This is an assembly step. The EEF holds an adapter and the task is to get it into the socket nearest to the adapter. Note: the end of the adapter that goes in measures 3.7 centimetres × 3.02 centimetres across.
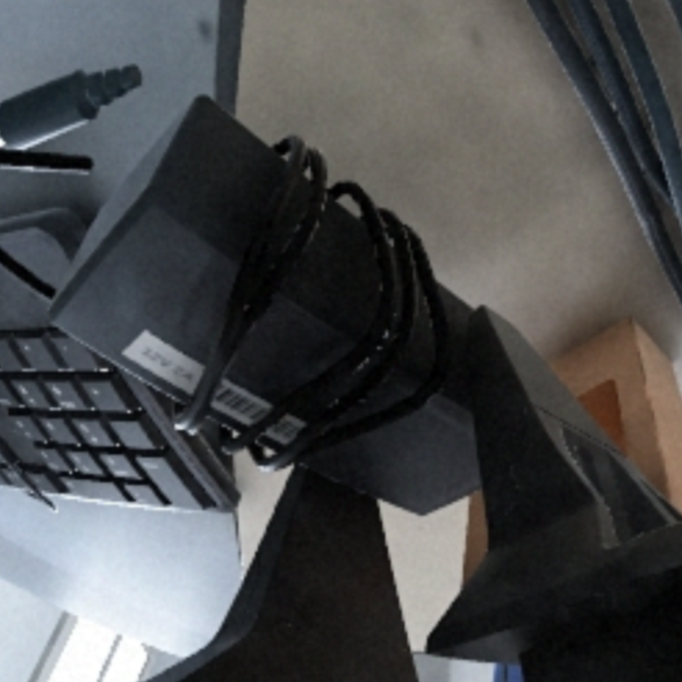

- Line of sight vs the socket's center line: 51°
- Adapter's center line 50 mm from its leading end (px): (306, 333)
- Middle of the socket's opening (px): (554, 456)
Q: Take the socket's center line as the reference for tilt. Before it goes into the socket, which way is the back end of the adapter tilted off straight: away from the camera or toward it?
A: The back end is tilted 12° toward the camera.
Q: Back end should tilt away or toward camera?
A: away
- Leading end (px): (476, 435)
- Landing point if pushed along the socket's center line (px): (536, 482)
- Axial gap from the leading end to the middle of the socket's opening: 22.7 mm
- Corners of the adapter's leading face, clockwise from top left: (414, 416), (530, 348), (556, 457), (422, 520)
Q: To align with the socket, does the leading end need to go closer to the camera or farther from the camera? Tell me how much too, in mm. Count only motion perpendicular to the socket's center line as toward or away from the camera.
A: Farther, 1.4 mm
